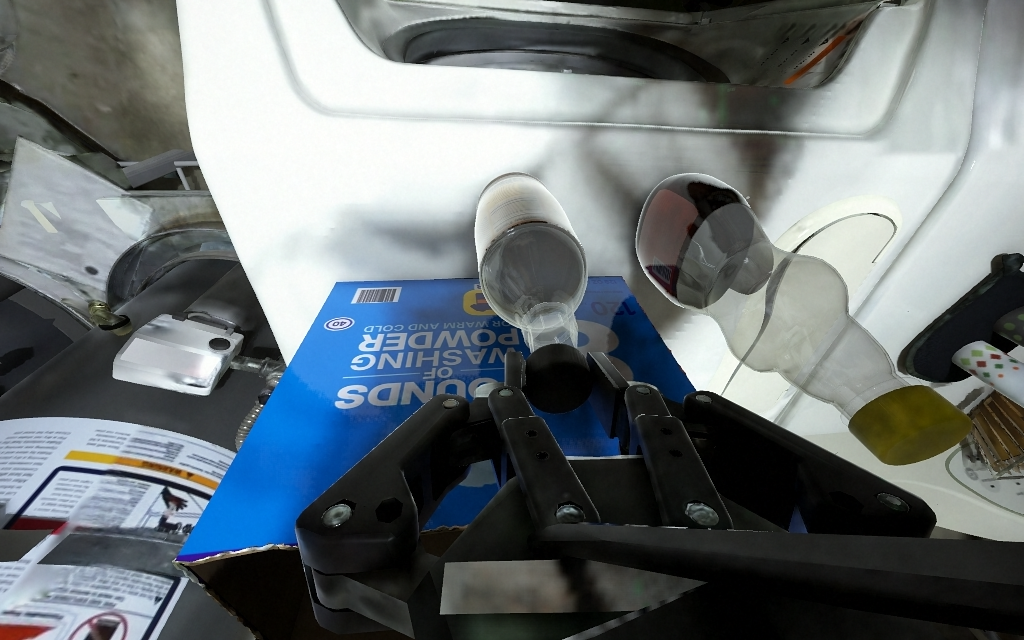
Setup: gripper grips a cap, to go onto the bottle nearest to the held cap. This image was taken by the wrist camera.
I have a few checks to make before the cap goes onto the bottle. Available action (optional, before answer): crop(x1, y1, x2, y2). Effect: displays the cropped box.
crop(490, 310, 620, 440)
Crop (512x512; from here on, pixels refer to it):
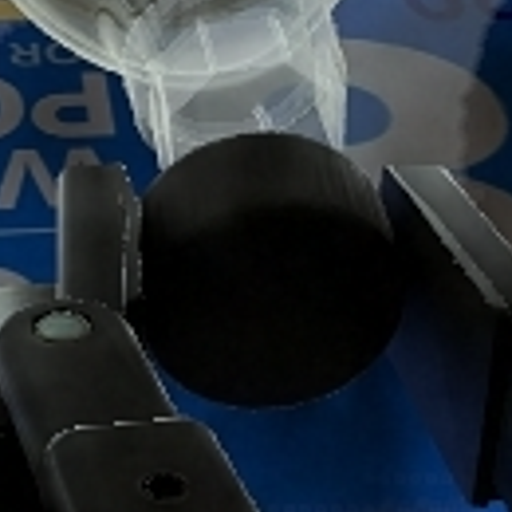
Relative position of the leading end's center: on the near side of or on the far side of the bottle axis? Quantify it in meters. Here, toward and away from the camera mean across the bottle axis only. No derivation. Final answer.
0.0019 m to the far side
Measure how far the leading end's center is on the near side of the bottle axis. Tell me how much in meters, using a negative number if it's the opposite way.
-0.0019
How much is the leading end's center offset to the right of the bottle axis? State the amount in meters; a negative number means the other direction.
-0.0032
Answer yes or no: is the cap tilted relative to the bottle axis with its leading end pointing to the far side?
Yes
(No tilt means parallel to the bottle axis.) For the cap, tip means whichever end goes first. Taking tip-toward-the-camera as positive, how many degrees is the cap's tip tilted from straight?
-8 degrees
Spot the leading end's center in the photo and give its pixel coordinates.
[254, 239]
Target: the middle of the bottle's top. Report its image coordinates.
[253, 133]
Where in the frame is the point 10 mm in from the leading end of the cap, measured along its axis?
[270, 295]
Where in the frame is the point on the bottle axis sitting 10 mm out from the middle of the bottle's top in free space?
[269, 188]
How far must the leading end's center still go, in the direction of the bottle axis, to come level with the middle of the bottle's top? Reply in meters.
0.0155 m
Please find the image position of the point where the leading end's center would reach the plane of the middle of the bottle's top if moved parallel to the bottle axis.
[231, 151]
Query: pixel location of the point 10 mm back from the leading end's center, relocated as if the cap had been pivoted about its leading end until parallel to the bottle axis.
[272, 304]
